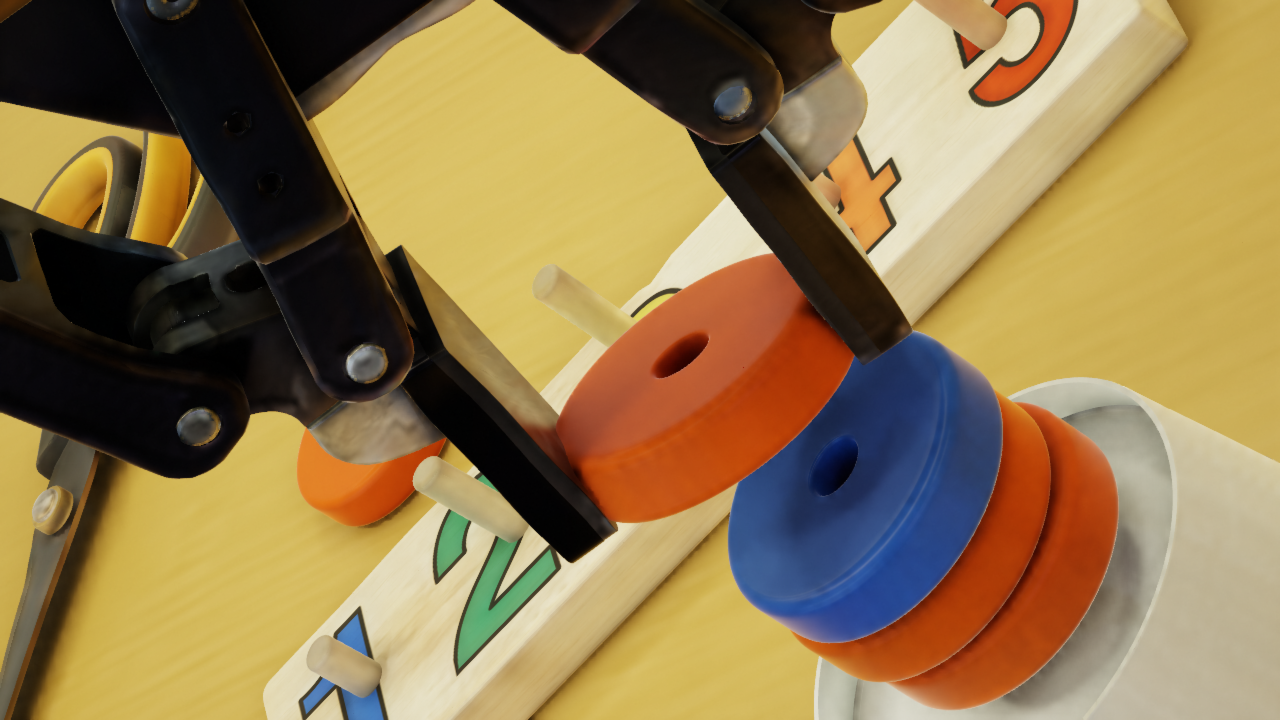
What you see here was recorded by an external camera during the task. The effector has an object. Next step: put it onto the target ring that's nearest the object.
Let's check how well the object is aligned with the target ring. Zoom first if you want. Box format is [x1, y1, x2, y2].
[510, 120, 1110, 720]
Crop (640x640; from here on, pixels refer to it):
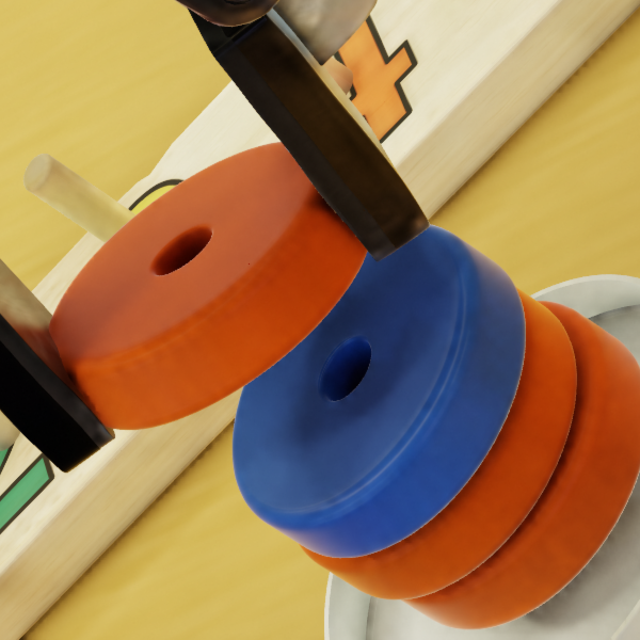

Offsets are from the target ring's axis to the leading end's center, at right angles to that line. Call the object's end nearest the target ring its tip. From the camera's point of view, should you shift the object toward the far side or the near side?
The near side

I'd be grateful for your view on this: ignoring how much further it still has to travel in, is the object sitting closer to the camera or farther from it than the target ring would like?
farther

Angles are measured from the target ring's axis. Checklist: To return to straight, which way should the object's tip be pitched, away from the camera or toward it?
The tip should be pitched 8° away from the camera.

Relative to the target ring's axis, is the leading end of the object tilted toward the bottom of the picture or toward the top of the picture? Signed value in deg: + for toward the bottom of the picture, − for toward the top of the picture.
18

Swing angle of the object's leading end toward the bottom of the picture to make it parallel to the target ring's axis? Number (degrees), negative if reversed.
-18

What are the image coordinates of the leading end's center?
x=233, y=318

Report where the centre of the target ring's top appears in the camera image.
x=344, y=368

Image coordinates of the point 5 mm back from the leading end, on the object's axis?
x=207, y=283

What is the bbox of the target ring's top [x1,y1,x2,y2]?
[227, 219, 465, 522]

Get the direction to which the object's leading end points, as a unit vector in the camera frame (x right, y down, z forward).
[0.57, 0.74, 0.35]

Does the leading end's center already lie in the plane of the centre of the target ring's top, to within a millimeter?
no

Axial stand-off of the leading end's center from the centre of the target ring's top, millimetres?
13.8 mm

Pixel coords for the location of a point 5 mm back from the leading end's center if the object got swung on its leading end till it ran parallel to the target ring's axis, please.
x=200, y=296

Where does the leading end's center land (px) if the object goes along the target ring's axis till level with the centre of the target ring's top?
x=324, y=376

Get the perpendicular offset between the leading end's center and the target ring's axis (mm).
3.0 mm
